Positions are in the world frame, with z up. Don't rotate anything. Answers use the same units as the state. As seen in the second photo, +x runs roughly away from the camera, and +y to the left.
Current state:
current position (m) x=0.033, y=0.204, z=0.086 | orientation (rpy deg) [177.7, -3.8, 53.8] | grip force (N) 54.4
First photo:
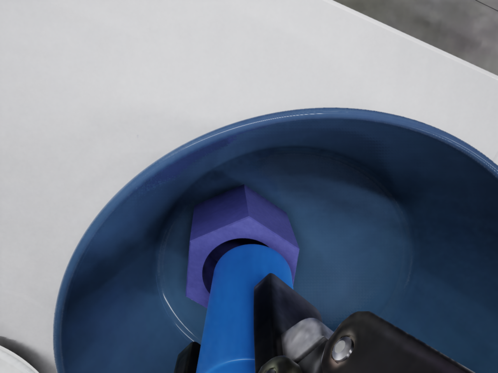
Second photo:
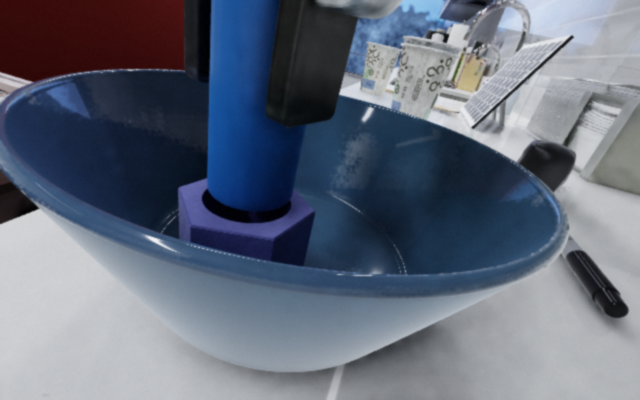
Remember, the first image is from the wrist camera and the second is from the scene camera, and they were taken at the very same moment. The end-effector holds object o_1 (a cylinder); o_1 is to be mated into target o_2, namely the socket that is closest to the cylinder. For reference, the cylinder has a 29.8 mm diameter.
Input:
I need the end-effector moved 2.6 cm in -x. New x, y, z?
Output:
x=0.007, y=0.204, z=0.086
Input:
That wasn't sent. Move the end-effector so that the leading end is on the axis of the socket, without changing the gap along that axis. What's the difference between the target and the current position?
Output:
x=-0.004, y=0.000, z=0.000
